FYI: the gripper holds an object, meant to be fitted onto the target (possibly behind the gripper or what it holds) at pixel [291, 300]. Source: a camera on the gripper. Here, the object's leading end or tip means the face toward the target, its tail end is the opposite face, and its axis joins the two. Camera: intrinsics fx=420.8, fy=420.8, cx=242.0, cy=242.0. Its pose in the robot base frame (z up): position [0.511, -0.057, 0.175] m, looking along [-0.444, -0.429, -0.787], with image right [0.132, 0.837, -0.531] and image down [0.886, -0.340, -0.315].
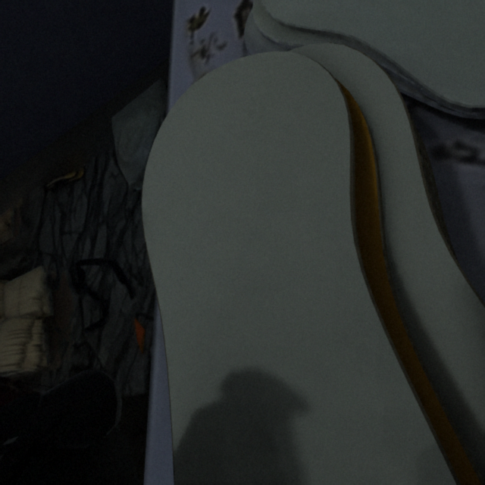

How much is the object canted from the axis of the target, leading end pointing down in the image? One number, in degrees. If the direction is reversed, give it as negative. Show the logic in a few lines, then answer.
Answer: Leading end at (251, 270)
10 mm back along its center line: (237, 252)
If it were straight, that would be at (232, 260)
The difference has a component of 9.1 px up in the image
At about 3.82 px/mm, that's 9.1 / 3.82 = 2.4 mm
Its tail end leans asin(2.4 / 10) = 14° that way, so its leading end points down in the image
Final answer: 14

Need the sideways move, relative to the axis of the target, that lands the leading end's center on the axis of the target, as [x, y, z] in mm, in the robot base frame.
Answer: [5.3, 1.6, 0.0]

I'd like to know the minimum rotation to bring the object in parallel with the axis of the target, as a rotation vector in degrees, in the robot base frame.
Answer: [10, 10, 0]

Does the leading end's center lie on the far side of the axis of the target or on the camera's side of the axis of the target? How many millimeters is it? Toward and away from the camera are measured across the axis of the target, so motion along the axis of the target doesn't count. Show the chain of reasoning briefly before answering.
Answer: Leading end at (251, 270), target at (291, 300)
Gap along the axis ≈ 20.0 mm
Pushed straight on, it lands at (284, 286)
Its miss has a component of 12.9 px away from the camera
Scale that way ≈ 2.8 px/mm
Offset = 12.9 / 2.8 = 4.6 mm
Final answer: Far side, 4.6 mm

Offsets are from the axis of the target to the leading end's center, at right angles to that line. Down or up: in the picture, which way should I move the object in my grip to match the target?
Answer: down

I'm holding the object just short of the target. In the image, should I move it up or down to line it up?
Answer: down

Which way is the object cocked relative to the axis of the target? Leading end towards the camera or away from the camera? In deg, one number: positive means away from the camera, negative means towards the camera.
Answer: 1

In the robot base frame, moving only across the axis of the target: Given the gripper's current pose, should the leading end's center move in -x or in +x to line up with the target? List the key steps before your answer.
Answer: Move down in the image ≈ 3.0 mm, along [0.76, -0.65, 0.00]
Move away from the camera ≈ -4.6 mm, along [-0.65, -0.76, 0.00]
x: 3.0 × 0.76 + -4.6 × -0.65 = 5.3 mm
Final answer: +x

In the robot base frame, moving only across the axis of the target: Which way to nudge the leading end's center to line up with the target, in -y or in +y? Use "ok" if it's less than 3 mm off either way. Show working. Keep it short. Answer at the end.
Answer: Move down in the image ≈ 3.0 mm, along [0.76, -0.65, 0.00]
Move away from the camera ≈ -4.6 mm, along [-0.65, -0.76, 0.00]
y: 3.0 × -0.65 + -4.6 × -0.76 = 1.5 mm
Final answer: ok
